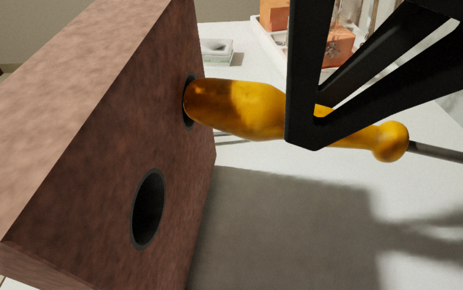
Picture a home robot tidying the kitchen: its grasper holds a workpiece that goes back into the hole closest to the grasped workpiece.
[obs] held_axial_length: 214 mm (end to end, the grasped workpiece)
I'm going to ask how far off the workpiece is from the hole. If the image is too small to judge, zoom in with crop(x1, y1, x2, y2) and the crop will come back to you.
crop(130, 10, 310, 190)
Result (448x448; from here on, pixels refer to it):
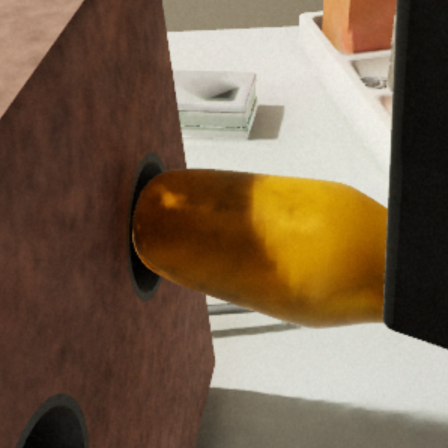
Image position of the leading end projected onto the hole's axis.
(159, 228)
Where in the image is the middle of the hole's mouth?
(150, 228)
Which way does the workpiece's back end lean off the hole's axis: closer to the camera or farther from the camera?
farther
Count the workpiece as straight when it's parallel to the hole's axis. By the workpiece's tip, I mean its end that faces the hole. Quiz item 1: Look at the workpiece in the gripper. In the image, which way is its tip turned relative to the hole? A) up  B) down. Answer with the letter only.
A
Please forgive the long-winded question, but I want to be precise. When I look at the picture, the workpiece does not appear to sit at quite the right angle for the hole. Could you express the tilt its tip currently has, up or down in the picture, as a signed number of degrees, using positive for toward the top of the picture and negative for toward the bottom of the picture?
+8°
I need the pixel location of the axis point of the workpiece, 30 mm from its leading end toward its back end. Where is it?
(304, 252)
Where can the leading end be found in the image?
(138, 215)
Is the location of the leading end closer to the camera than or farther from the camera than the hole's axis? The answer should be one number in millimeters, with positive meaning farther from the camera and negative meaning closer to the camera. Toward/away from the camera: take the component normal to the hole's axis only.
-13.0
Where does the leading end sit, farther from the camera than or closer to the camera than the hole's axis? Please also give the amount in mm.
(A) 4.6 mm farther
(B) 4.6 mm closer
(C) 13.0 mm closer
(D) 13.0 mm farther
C
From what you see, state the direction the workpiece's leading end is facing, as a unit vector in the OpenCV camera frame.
[-0.97, -0.22, 0.06]
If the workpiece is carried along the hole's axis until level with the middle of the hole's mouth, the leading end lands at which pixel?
(129, 214)
